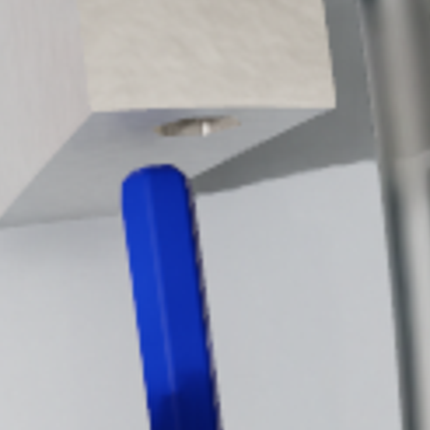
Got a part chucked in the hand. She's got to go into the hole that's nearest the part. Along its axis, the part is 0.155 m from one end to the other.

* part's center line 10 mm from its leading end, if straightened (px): [166, 277]
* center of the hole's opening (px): [197, 126]
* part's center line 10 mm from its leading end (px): [167, 276]
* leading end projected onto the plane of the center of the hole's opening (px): [149, 131]
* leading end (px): [153, 168]

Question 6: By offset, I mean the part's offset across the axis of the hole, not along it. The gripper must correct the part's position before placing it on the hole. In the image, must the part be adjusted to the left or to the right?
To the right

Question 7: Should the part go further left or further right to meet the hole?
right
